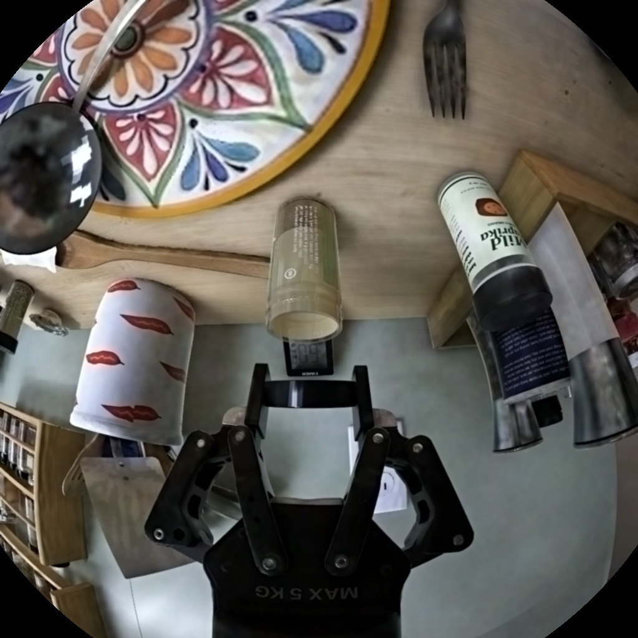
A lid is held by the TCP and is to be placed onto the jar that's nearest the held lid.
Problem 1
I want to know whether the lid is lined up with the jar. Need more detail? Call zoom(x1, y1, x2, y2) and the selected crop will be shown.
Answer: zoom(220, 290, 380, 450)
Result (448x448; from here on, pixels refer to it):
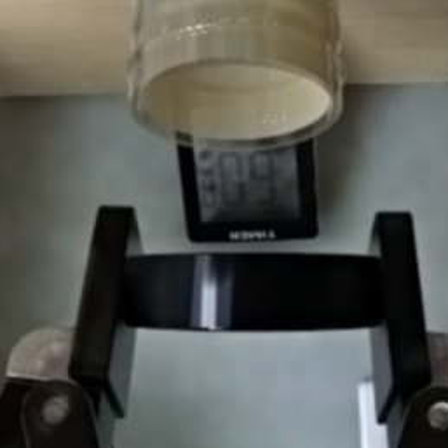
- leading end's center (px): [252, 261]
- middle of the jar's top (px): [235, 111]
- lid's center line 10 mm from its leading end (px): [253, 312]
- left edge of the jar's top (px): [128, 111]
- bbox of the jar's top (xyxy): [129, 60, 343, 151]
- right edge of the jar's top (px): [342, 111]
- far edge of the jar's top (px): [236, 151]
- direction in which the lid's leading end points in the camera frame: [-0.01, -0.96, 0.29]
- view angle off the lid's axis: 86.6 degrees
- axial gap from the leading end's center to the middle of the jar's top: 32.9 mm
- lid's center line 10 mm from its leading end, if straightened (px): [253, 311]
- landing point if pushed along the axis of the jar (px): [251, 108]
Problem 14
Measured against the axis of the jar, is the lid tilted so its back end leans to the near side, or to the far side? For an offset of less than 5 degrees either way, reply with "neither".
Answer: far side
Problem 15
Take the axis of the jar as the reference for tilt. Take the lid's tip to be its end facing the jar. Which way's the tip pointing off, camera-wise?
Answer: Toward the camera.
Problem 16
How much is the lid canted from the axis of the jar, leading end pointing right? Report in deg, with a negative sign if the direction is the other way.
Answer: +0.5
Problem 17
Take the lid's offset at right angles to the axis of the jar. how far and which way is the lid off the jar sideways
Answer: 3.4 mm right
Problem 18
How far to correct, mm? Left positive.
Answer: 3.4 mm
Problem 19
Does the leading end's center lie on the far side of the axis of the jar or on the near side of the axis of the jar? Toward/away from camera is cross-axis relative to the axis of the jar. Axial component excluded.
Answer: near side
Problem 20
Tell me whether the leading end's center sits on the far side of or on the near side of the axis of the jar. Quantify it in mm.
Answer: 1.4 mm to the near side
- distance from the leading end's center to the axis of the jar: 3.7 mm
